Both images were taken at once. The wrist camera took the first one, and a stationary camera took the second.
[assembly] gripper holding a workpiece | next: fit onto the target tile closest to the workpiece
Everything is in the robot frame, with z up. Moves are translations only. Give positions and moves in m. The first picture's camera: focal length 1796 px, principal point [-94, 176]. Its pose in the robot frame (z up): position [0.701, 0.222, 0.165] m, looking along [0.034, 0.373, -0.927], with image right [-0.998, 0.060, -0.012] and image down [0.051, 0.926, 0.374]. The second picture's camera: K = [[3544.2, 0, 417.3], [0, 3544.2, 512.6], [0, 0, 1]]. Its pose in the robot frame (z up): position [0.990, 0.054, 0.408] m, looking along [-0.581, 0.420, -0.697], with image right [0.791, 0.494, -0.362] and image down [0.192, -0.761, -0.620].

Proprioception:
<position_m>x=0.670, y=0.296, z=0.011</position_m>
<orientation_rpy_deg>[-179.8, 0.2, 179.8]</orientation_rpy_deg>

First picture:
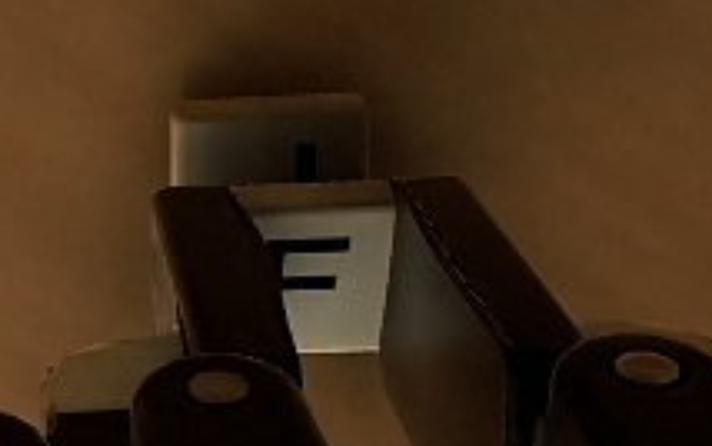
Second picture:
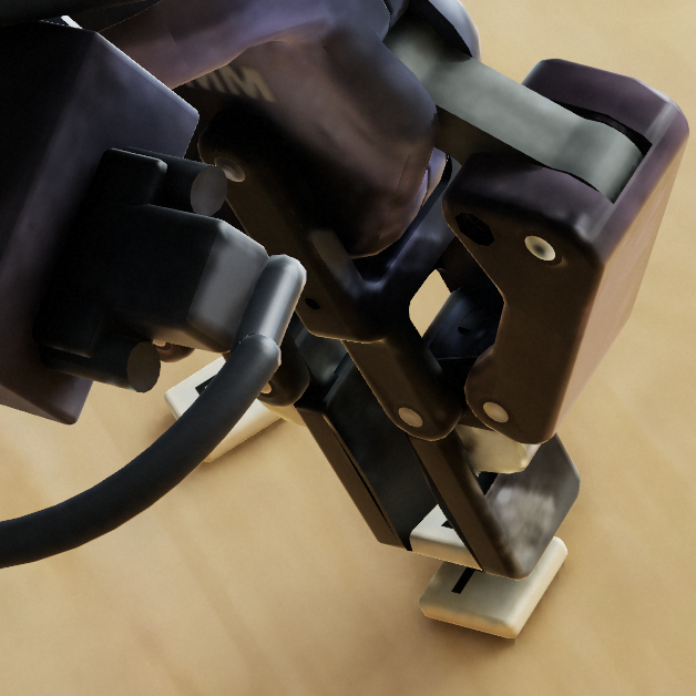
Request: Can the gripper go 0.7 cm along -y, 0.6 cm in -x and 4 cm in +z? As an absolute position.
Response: x=0.664, y=0.289, z=0.051
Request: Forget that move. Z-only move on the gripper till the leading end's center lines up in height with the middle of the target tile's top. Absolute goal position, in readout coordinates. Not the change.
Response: x=0.670, y=0.296, z=0.007
